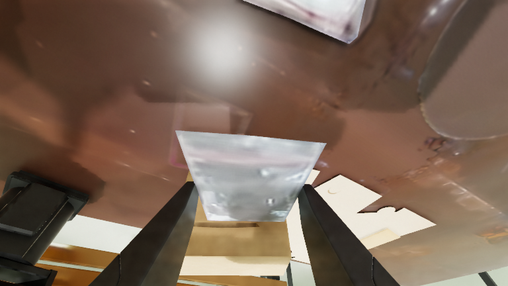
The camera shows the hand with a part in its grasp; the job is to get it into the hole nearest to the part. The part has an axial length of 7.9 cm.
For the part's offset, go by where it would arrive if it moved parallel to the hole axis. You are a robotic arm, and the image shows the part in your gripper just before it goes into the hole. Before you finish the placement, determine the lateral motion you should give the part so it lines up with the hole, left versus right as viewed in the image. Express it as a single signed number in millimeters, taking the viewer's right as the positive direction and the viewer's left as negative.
-15 mm

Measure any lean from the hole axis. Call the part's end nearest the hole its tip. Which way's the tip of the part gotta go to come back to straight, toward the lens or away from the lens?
Toward

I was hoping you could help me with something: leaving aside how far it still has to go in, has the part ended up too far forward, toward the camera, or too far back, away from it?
forward

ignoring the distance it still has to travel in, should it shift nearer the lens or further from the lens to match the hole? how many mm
further from the lens, 7 mm
